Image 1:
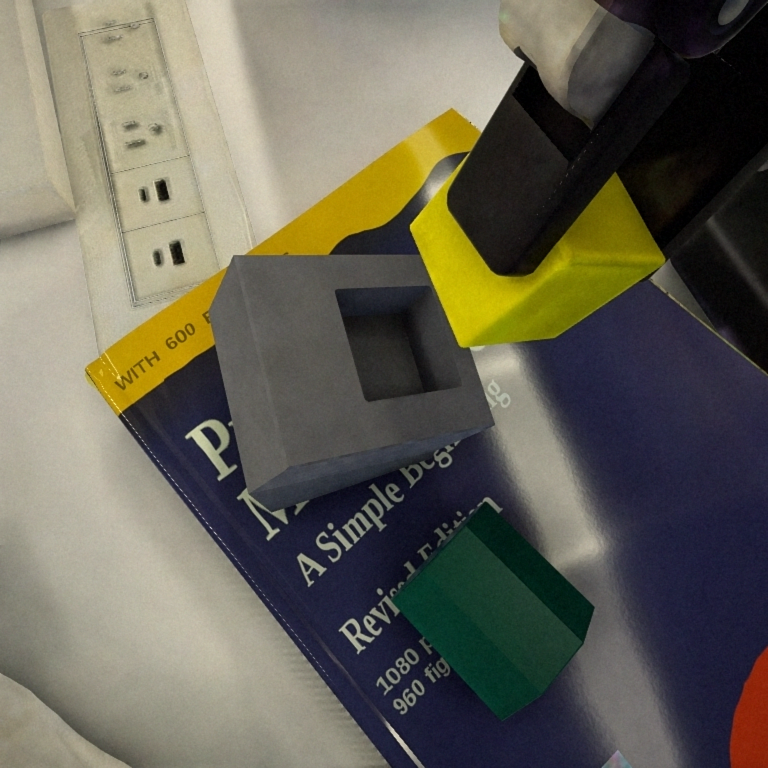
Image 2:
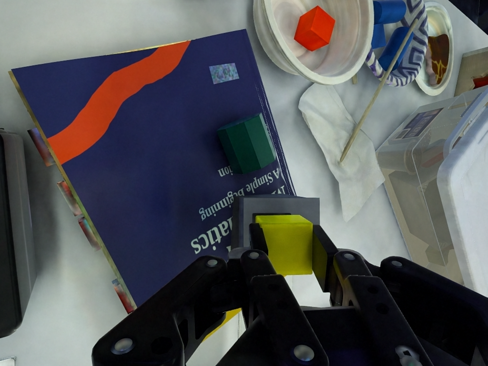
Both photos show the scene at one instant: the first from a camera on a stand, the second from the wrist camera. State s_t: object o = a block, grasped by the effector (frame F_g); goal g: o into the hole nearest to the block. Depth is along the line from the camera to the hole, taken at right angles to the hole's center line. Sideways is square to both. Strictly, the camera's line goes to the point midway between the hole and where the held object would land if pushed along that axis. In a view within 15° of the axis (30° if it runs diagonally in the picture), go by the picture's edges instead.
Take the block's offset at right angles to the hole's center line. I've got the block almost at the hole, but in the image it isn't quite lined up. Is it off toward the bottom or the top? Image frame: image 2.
top
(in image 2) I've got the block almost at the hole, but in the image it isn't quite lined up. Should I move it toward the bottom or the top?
bottom
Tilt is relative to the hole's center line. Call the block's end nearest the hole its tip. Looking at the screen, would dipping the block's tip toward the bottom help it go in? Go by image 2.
Yes
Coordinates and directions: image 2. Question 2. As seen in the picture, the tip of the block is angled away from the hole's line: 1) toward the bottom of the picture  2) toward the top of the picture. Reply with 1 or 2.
2
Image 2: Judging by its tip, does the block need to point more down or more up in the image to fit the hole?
down
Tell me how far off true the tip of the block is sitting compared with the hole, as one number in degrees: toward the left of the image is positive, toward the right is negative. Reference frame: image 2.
-4°
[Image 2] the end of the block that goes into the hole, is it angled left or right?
right
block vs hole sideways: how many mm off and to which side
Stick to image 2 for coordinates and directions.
3.0 mm, left
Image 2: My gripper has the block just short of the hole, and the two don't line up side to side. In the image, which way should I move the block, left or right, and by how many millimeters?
Right, 3.0 mm
